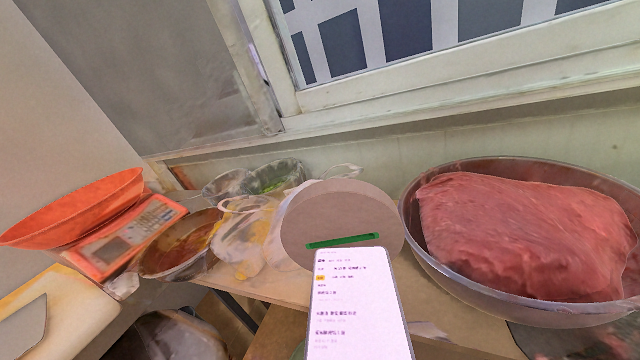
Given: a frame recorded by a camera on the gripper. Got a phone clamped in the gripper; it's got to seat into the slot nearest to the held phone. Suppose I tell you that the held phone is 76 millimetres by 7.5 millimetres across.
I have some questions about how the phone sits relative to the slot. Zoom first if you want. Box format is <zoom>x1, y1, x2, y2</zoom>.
<zoom>240, 170, 430, 360</zoom>
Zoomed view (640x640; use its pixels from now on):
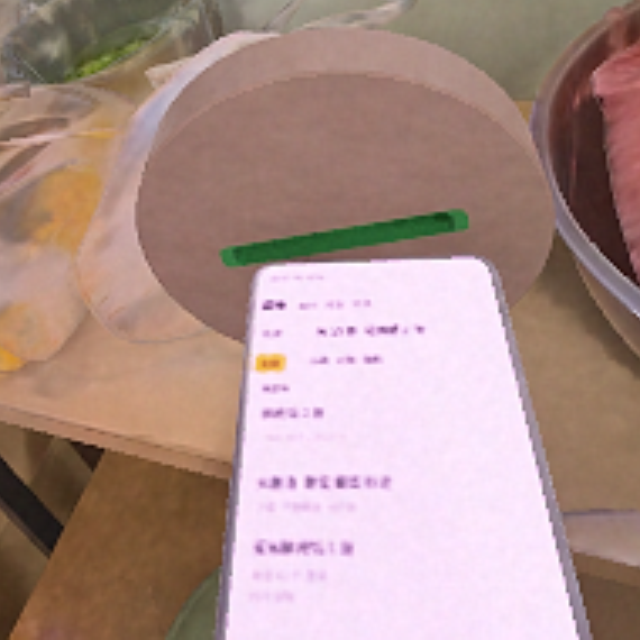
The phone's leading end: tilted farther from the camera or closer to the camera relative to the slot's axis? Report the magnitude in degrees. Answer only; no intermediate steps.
1° farther
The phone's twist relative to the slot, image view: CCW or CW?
CW
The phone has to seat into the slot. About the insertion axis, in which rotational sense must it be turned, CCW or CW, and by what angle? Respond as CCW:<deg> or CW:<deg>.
CCW:10
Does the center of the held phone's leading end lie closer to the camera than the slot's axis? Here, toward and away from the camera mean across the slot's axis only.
yes
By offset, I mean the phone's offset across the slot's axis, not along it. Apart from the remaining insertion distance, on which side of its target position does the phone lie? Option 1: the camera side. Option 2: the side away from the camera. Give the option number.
1
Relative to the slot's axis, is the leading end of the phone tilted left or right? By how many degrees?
0°
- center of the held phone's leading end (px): [371, 263]
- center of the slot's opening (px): [340, 239]
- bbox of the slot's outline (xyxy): [230, 211, 455, 265]
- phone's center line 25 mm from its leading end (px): [376, 330]
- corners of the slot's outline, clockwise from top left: [230, 248], [450, 211], [455, 230], [238, 265]
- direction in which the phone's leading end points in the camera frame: [0.06, -0.52, 0.85]
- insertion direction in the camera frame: [0.06, -0.54, 0.84]
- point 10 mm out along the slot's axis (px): [340, 262]
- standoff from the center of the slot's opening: 17.8 mm
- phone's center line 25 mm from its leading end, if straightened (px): [375, 331]
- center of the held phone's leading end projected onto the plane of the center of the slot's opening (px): [368, 221]
